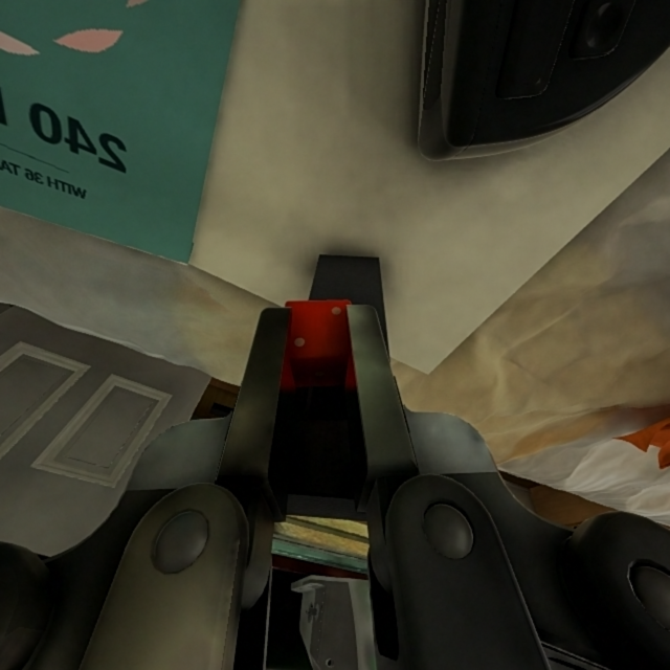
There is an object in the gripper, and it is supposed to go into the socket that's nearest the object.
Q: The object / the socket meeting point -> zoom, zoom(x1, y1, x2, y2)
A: zoom(220, 250, 430, 460)
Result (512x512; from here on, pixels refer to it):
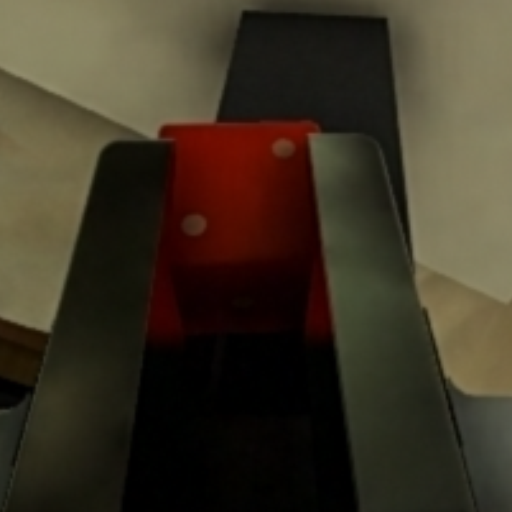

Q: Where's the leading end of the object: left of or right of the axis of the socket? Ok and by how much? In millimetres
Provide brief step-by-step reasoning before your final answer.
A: Leading end at (242, 268), socket at (292, 345)
Gap along the axis ≈ 9.8 mm
Pushed straight in, it lands at (244, 324)
Its miss has a component of 48.2 px left
Scale that way ≈ 8.33 px/mm
Offset = 48.2 / 8.33 = 5.8 mm
Answer: 5.8 mm left

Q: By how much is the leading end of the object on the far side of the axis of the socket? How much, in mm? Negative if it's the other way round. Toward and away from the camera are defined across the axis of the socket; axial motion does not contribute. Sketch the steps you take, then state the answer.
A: Leading end at (242, 268), socket at (292, 345)
Gap along the axis ≈ 9.8 mm
Pushed straight in, it lands at (244, 324)
Its miss has a component of 20.5 px farther from the camera
Scale that way ≈ 6.76 px/mm
Offset = 20.5 / 6.76 = 3.0 mm
Answer: 3.0

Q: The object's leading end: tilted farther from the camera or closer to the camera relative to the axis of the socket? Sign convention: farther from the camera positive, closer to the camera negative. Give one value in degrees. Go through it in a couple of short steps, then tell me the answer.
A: If it were straight, the object would be seen about 43° from end-on
It's seen about 29° from end-on
Its back end leans 43 - 29 = 14° closer to the camera, so its leading end points farther from the camera
Answer: 14

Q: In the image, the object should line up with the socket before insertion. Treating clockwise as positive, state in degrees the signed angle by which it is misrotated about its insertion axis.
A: -7°

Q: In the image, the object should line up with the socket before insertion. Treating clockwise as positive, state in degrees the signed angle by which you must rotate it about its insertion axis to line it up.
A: +7°
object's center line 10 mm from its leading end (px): (241, 220)
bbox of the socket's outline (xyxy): [204, 282, 371, 420]
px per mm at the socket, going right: 8.4
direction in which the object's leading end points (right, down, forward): [-0.03, 0.55, 0.83]
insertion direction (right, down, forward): [-0.02, 0.74, 0.67]
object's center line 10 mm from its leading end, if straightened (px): (241, 201)
